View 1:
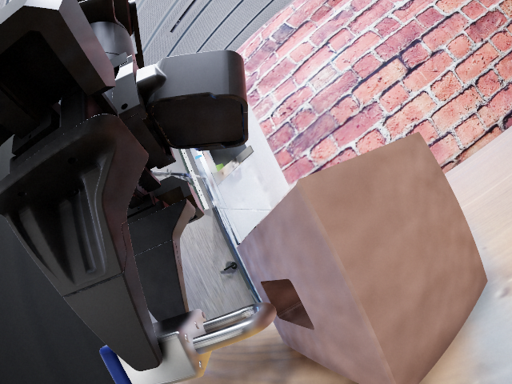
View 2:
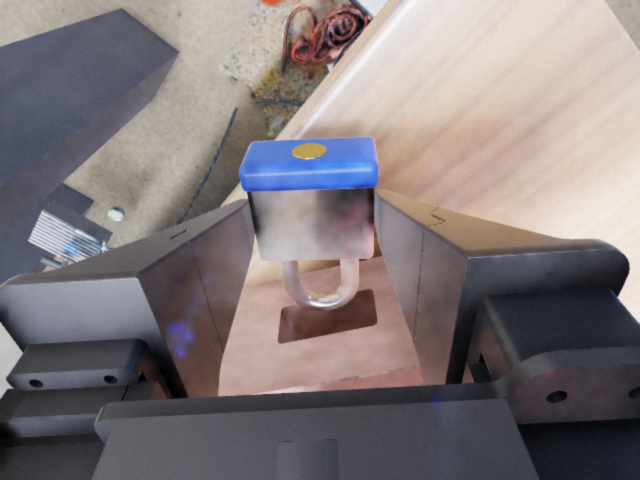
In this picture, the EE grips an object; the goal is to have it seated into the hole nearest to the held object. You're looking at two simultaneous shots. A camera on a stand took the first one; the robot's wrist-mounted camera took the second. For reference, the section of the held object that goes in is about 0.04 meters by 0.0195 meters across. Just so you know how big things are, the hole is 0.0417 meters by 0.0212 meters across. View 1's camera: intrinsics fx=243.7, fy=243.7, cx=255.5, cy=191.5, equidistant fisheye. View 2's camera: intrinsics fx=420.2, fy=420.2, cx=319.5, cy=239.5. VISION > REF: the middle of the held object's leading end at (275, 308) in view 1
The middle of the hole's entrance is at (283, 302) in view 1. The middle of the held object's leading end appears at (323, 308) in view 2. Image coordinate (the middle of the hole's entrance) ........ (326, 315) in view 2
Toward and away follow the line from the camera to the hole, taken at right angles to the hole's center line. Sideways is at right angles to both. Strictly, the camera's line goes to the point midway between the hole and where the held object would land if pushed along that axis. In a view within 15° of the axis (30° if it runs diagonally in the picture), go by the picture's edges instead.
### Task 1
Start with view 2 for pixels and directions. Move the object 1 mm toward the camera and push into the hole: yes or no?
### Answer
No. Swing the object's back end 12 degrees left and 6 degrees away from the camera, pivoting on its leading end. Roll it 3 degrees counterclockwise, as seen from its back end. Then make that move, and guide it straight in.
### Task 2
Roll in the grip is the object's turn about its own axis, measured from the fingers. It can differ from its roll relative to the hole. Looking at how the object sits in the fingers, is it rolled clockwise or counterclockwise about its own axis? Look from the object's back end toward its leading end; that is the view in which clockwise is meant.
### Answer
Clockwise
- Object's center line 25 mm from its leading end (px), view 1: (219, 330)
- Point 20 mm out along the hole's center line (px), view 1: (240, 324)
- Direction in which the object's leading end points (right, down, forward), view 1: [0.92, -0.38, 0.14]
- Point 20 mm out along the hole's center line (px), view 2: (312, 280)
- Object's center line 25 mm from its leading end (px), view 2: (319, 262)
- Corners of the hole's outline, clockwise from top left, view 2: (281, 307), (372, 288), (378, 324), (277, 344)
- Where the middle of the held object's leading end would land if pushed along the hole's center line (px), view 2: (325, 314)
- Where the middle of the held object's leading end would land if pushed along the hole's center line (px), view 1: (283, 303)
